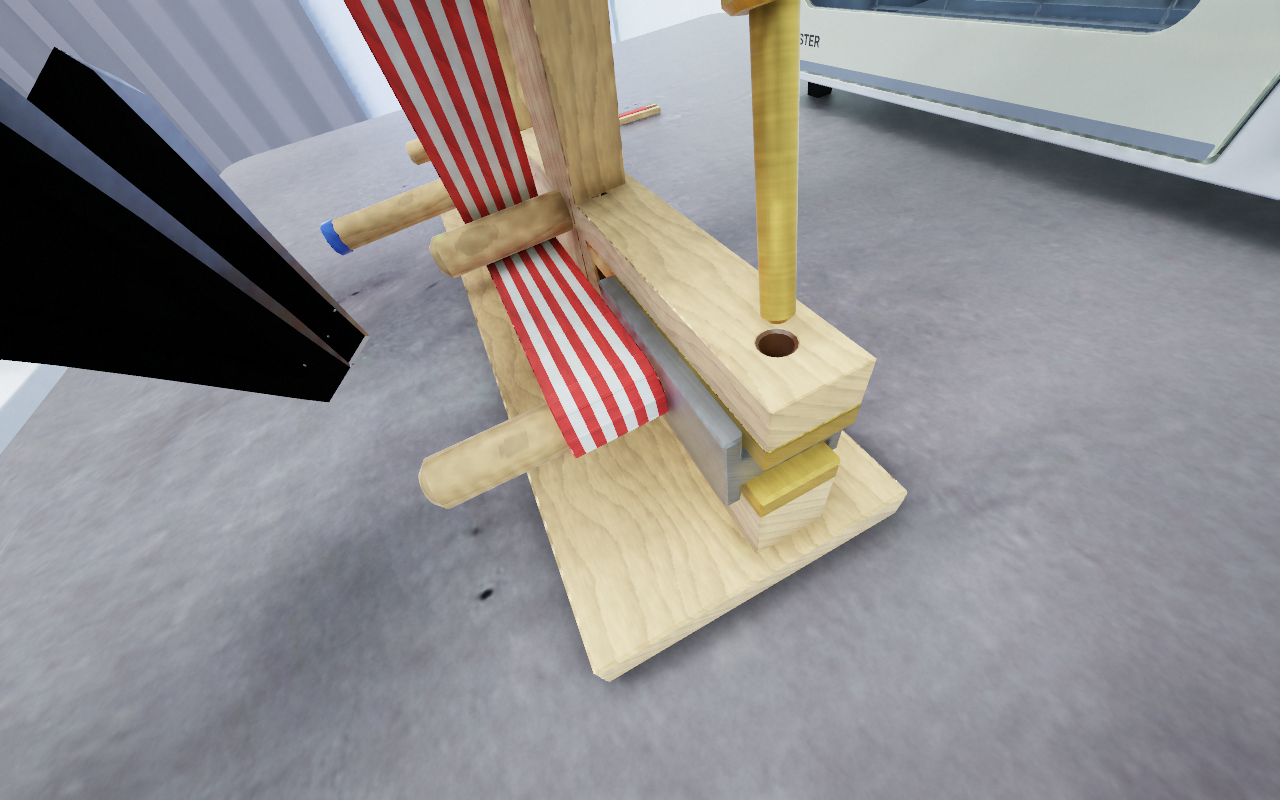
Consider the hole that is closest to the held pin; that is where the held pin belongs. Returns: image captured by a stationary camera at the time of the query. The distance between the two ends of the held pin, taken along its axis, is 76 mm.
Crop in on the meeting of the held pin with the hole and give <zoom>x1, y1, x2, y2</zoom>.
<zoom>630, 120, 920, 410</zoom>
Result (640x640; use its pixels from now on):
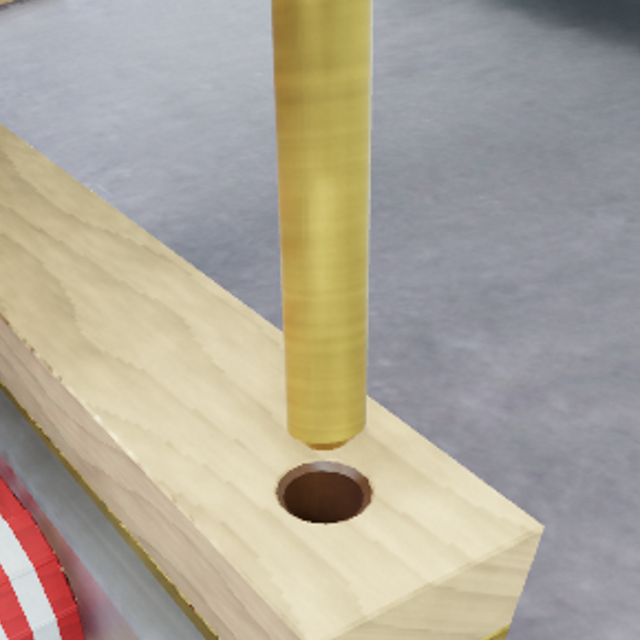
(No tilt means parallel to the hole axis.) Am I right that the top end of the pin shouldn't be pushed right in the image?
No
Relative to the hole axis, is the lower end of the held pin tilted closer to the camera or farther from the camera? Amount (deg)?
12.9° closer
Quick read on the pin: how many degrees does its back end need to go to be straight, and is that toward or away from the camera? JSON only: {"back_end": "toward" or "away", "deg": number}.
{"back_end": "toward", "deg": 12.9}
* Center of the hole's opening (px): (323, 489)
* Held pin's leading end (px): (326, 441)
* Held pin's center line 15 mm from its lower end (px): (324, 250)
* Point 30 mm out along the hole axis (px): (359, 122)
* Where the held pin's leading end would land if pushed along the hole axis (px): (321, 490)
